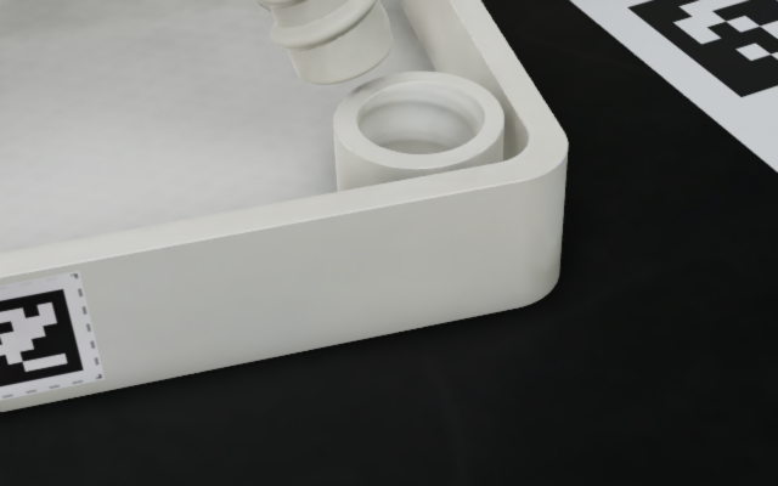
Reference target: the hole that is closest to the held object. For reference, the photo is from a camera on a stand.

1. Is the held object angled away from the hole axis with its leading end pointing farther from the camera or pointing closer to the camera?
Closer

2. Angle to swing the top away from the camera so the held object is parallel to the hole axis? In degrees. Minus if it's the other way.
-3.7

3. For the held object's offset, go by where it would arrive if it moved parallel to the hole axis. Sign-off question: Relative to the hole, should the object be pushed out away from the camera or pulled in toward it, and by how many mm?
In toward the camera, 14.1 mm

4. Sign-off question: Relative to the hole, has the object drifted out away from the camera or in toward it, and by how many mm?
Out away from the camera, 14.1 mm

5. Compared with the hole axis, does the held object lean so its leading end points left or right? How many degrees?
Right, 15.8 deg

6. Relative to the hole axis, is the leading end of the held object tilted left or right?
Right
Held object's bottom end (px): (346, 59)
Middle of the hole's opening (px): (420, 117)
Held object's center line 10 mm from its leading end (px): (329, 15)
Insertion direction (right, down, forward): [0.03, 0.77, 0.64]
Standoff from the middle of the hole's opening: 4.8 mm
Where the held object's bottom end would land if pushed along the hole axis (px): (347, 79)
